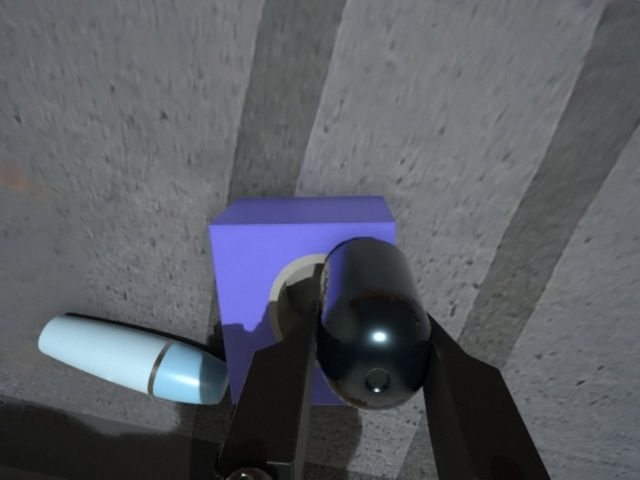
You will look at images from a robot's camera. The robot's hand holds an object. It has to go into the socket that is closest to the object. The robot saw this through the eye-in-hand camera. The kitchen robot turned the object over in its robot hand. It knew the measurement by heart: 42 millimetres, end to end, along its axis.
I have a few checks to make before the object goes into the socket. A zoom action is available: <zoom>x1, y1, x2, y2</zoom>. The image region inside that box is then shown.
<zoom>210, 130, 560, 480</zoom>
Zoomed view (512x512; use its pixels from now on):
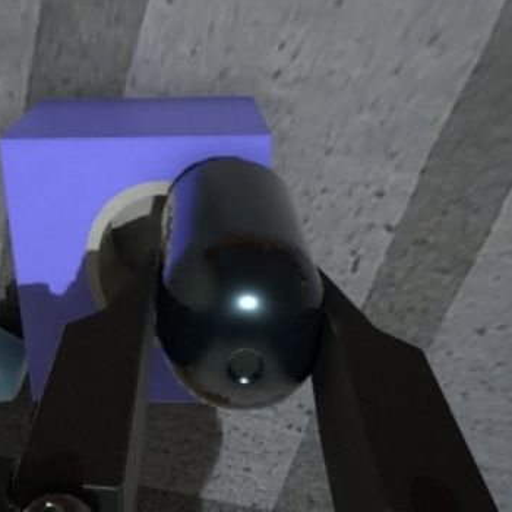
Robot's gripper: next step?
Tilt the object's rear end 5° closer to the camera, pivoting on its leading end. Shift the object 15.3 mm left and 13.3 mm farther from the camera. Then guide it straight in.
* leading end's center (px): (229, 231)
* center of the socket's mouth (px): (166, 269)
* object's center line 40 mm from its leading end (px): (244, 359)
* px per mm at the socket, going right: 4.0
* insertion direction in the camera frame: [0.05, -0.33, 0.94]
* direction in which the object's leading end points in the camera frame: [0.05, -0.41, 0.91]
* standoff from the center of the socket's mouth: 6.1 mm
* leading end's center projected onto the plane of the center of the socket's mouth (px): (227, 220)
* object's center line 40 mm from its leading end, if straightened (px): (246, 344)
